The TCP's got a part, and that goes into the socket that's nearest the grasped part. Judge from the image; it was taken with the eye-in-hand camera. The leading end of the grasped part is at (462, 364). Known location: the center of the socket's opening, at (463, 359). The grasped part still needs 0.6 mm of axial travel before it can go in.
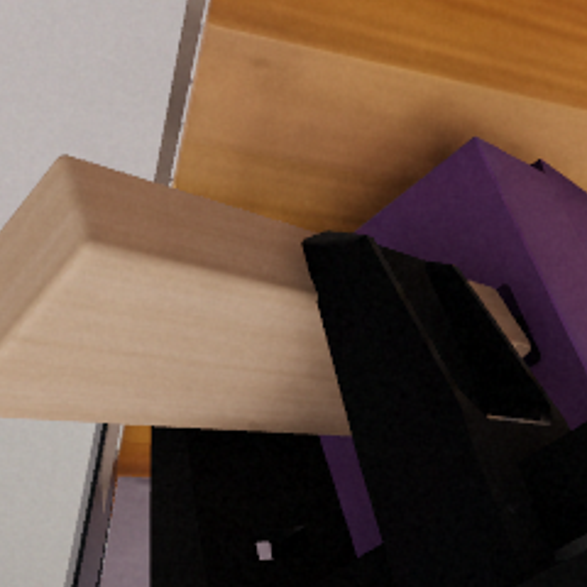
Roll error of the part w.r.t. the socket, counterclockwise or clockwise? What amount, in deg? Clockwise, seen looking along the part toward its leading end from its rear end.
9° counterclockwise

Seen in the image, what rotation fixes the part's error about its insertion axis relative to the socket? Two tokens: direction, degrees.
clockwise 9
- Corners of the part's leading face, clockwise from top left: (396, 378), (495, 286), (535, 348), (429, 442)
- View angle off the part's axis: 35°

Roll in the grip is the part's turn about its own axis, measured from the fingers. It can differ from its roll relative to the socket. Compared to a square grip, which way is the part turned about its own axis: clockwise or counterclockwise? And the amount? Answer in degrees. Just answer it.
8° counterclockwise
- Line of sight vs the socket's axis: 35°

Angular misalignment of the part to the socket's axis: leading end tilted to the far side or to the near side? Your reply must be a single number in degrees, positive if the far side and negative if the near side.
0
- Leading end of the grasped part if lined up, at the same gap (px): (462, 359)

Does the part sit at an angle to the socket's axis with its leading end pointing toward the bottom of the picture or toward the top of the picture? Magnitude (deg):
0°
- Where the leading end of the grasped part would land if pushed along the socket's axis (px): (464, 364)
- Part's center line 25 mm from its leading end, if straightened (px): (377, 350)
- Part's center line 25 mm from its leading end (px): (377, 349)

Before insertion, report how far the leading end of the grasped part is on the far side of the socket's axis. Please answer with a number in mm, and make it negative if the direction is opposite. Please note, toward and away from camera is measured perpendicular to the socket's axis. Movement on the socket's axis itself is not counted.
-0.3
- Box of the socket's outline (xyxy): [394, 281, 542, 436]
